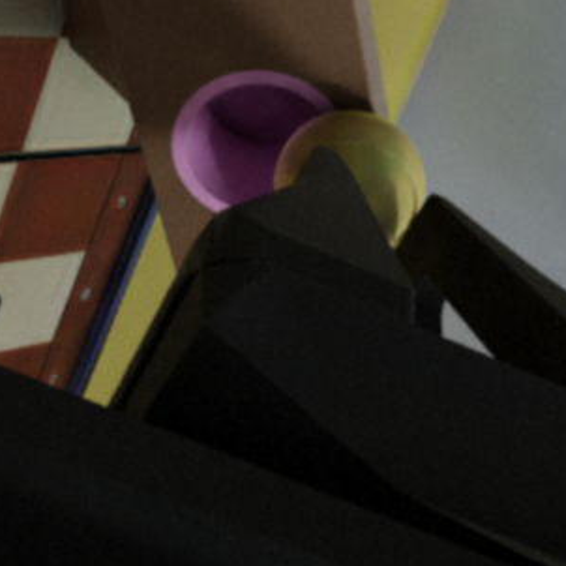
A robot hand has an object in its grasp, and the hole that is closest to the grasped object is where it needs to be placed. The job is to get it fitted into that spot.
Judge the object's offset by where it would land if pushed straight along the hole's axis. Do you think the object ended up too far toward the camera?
No
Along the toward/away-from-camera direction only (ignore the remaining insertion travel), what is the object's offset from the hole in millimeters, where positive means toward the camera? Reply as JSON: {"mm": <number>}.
{"mm": -1.0}
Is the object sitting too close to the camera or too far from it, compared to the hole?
Too far
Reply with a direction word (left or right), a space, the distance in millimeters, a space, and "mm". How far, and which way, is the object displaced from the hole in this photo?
right 16.0 mm
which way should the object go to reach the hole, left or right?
left
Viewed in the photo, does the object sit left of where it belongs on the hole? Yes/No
No
